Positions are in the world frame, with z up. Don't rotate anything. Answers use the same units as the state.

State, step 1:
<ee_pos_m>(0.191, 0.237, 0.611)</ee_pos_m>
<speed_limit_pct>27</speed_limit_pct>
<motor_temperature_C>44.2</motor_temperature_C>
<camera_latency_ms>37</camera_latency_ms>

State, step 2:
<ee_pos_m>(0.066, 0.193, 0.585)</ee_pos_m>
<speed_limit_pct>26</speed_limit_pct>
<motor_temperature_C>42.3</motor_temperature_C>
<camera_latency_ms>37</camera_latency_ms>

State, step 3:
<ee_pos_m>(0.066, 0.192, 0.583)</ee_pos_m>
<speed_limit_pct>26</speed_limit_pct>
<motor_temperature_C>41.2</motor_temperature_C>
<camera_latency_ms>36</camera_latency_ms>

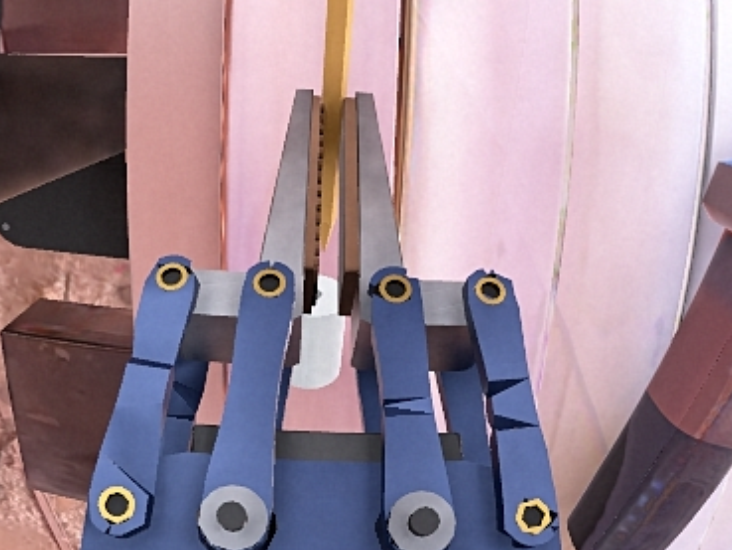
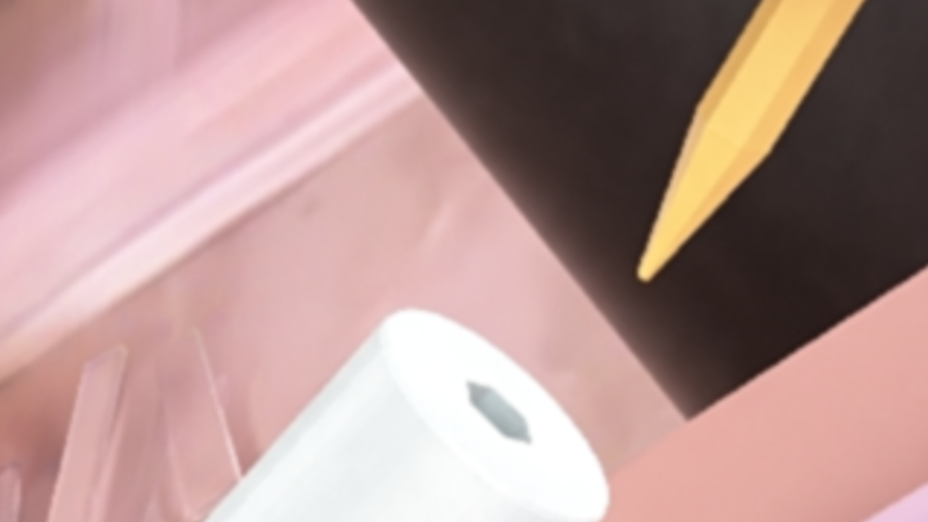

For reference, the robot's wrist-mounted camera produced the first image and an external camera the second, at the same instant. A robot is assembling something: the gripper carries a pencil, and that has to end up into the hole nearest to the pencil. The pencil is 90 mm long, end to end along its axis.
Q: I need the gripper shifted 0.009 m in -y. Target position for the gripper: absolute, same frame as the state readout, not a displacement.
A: (0.066, 0.183, 0.583)
